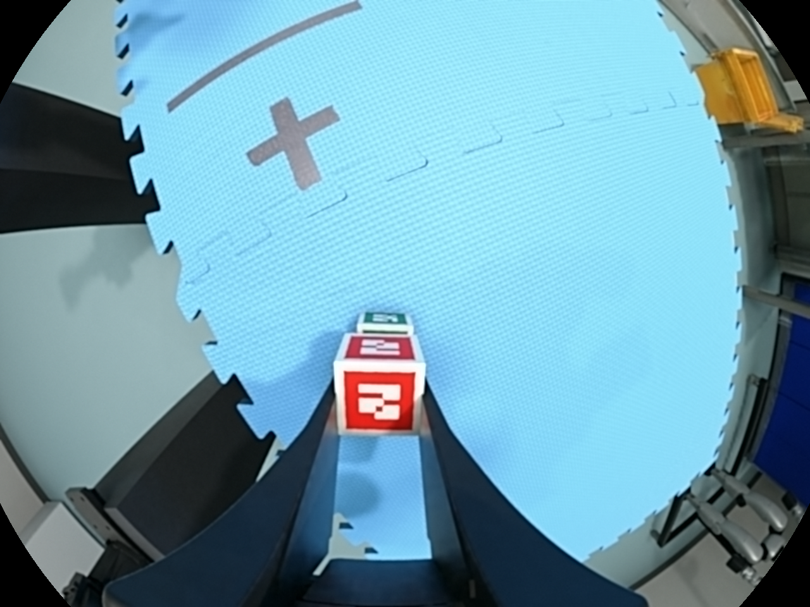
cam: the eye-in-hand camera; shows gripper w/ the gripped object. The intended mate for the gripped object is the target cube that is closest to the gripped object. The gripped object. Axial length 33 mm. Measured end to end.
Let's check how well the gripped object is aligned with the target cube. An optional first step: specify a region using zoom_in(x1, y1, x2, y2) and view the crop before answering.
zoom_in(310, 240, 490, 420)
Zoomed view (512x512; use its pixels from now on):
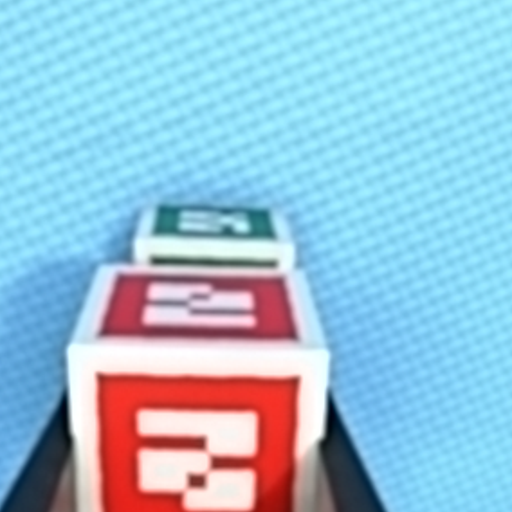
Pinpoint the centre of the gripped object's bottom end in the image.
[199, 360]
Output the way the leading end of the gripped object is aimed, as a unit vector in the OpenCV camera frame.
[-0.06, -0.23, 0.97]
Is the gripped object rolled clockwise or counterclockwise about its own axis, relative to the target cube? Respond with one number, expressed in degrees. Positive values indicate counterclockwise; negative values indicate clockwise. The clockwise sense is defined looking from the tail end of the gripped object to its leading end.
1
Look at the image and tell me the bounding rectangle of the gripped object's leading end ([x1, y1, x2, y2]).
[99, 264, 303, 445]
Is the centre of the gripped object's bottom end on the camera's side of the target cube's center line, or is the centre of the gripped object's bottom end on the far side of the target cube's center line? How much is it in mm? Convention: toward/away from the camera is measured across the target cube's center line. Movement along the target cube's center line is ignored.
camera's side, 7.6 mm
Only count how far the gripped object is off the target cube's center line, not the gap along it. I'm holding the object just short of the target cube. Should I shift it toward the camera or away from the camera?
I should shift it away from the camera.
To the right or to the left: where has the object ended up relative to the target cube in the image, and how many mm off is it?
To the left, 2.2 mm
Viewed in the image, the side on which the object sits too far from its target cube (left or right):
Left
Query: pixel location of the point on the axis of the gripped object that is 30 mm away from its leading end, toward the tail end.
[197, 452]
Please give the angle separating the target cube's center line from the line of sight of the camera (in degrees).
22°
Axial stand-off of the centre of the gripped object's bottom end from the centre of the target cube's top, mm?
38.4 mm
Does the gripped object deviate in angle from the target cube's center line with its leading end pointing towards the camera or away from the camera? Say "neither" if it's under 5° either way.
neither
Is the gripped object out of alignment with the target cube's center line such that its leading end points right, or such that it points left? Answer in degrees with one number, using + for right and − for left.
0
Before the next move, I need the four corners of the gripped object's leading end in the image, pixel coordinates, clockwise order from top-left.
[99, 264], [303, 269], [293, 445], [104, 442]
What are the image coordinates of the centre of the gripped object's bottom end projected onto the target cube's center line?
[213, 400]
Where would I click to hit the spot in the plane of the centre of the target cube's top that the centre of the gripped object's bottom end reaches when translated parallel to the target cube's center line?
[200, 283]
